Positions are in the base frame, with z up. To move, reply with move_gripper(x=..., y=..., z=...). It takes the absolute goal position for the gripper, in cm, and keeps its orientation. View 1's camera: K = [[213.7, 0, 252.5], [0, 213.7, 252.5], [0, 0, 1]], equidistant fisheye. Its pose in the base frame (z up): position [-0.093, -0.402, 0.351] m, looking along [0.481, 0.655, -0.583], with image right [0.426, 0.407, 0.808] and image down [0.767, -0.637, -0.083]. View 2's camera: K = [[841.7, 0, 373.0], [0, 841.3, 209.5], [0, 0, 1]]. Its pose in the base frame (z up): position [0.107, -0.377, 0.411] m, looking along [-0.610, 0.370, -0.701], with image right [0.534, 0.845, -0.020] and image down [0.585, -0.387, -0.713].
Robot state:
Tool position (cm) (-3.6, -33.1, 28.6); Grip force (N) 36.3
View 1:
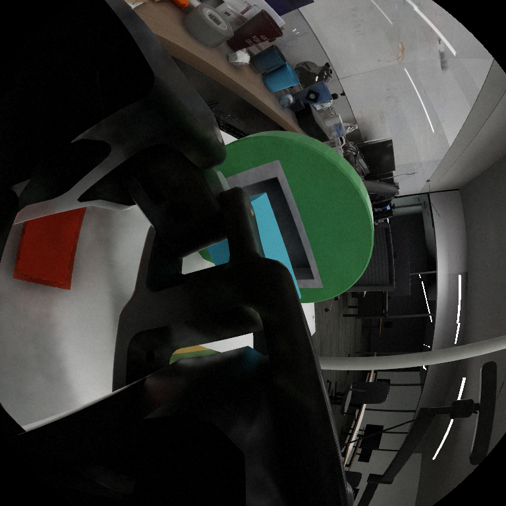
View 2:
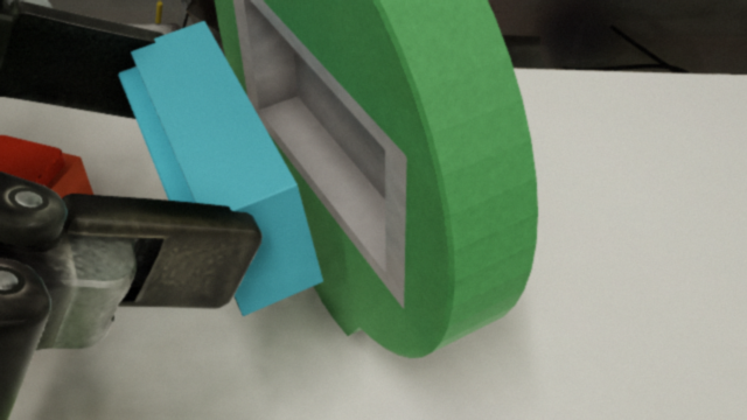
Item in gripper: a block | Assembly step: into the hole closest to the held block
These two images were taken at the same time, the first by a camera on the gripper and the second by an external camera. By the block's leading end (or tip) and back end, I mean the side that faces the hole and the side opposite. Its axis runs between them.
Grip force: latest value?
36.3 N
